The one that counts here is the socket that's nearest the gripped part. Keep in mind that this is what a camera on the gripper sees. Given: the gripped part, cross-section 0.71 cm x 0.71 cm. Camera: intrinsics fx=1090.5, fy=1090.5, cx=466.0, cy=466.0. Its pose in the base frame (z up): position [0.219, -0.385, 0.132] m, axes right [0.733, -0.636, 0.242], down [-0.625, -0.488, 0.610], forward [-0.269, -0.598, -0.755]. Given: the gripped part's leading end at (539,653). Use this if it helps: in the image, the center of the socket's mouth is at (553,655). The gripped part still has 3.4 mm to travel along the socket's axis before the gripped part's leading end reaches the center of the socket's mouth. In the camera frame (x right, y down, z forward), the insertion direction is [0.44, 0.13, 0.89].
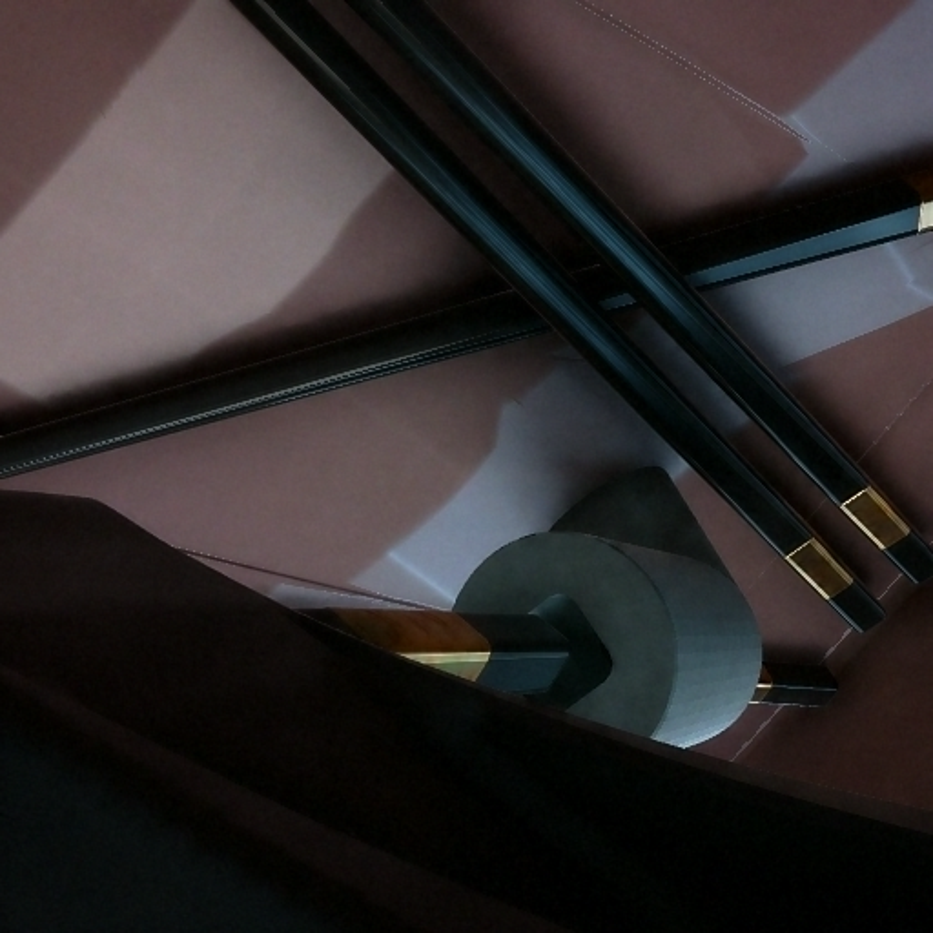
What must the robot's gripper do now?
Swing the gripped part's tail end 6° toward the viewer, pivoting on its leading end. Turn it 19° clockwise, as seen from its tail end. Then guide it straight in.
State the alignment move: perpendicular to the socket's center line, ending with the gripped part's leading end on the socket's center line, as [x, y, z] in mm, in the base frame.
[0.0, -0.2, 0.4]
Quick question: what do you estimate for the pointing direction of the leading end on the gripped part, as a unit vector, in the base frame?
[0.08, -0.90, -0.43]
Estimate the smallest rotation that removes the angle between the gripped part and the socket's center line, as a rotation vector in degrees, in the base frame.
[3, 2, -4]
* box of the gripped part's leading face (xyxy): [501, 608, 579, 698]
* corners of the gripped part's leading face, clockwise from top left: (533,608), (579,646), (546,698), (501,659)
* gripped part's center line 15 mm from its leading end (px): (469,655)
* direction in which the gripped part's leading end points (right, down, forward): [0.52, 0.13, 0.84]
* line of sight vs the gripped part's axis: 28°
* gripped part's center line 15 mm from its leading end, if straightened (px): (482,656)
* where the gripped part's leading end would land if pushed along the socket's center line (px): (551,652)
